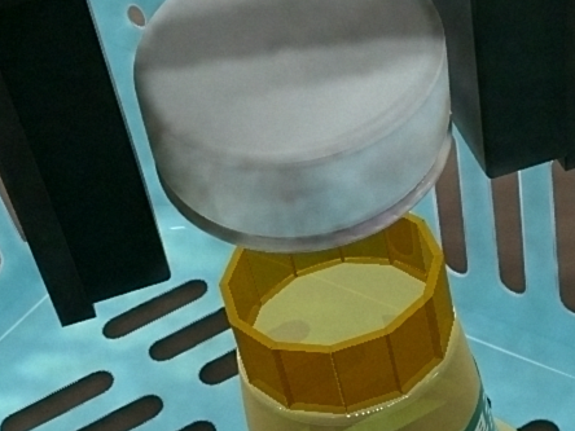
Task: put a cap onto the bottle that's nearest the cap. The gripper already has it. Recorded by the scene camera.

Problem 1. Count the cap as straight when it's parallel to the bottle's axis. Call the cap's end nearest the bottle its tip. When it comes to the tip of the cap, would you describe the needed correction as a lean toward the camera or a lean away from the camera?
Toward
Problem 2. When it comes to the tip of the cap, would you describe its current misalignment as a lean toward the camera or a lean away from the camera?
Away
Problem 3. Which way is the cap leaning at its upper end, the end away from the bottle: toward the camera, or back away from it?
Toward the camera
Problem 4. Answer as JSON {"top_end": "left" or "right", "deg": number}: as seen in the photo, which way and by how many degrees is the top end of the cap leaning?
{"top_end": "right", "deg": 3}
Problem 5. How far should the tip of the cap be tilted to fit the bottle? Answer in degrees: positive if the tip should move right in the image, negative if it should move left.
+3°
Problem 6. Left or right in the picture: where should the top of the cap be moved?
Left
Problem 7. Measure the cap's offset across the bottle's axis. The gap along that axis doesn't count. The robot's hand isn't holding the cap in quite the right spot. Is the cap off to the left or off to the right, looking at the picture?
It's off to the right.
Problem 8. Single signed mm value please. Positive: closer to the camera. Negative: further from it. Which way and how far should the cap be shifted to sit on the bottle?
-4.2
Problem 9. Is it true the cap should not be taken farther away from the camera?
No
